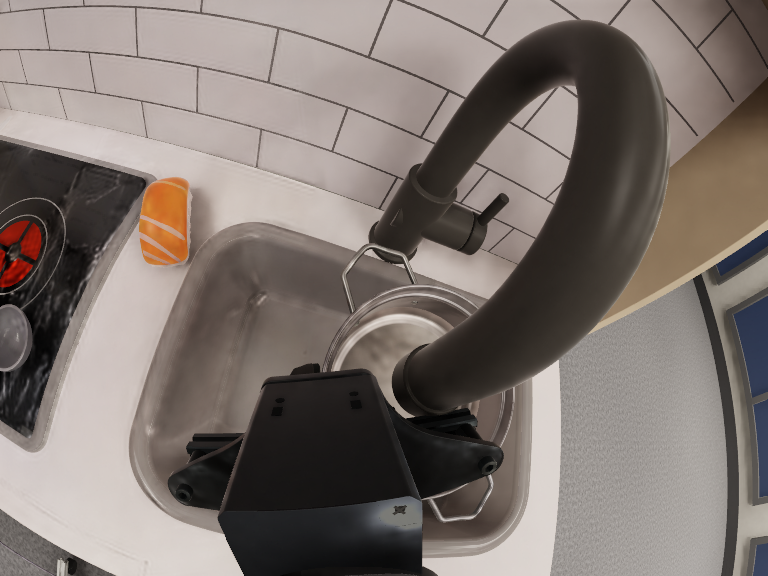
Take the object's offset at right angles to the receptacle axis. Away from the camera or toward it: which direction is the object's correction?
Toward the camera.
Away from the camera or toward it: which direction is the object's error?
Away from the camera.
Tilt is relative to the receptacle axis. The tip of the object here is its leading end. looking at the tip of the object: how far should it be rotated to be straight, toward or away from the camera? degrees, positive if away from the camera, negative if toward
-5°
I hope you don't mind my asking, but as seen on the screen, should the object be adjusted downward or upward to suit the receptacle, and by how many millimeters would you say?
Upward, 5.1 mm
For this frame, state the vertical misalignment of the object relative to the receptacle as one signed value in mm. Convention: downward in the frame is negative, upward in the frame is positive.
-5.1 mm
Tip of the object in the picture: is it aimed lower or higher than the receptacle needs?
higher
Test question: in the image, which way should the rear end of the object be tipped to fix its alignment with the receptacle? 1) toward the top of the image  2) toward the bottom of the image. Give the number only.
1
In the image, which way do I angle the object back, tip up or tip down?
Tip down
